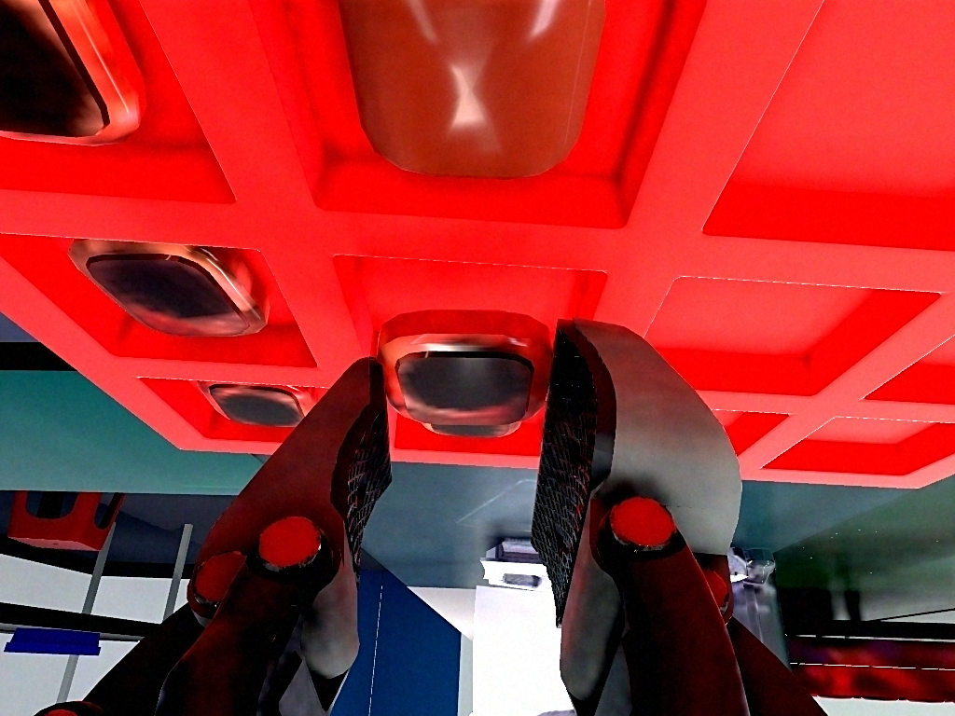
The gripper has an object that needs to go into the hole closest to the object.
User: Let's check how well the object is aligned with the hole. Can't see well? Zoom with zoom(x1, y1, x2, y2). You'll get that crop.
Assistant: zoom(230, 0, 750, 520)
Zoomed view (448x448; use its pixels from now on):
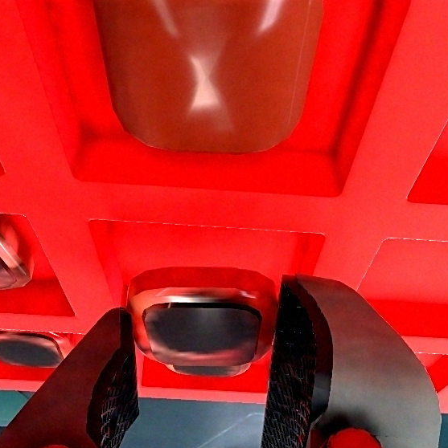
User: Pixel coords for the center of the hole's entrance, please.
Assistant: (206, 284)
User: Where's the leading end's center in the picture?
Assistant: (203, 303)
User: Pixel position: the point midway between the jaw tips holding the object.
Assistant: (204, 318)
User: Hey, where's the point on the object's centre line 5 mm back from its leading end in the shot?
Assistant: (203, 322)
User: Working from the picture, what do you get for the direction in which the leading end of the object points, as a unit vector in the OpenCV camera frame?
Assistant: [0.01, -0.89, 0.46]
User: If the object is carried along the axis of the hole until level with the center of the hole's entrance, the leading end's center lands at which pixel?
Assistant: (205, 267)
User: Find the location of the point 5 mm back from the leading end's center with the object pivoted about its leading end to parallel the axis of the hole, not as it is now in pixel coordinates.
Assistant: (202, 322)
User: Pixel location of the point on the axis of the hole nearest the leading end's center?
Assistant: (205, 319)
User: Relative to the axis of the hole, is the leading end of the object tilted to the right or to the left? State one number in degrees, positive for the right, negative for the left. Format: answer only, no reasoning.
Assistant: -1
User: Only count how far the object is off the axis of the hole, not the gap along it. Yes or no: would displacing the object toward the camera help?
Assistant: No
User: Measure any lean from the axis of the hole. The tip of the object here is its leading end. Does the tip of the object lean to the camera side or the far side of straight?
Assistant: It leans to the far side, by 2°.
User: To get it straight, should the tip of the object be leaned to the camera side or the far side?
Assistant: Lean it 2° to the camera side.
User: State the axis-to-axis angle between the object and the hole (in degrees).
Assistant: 2°
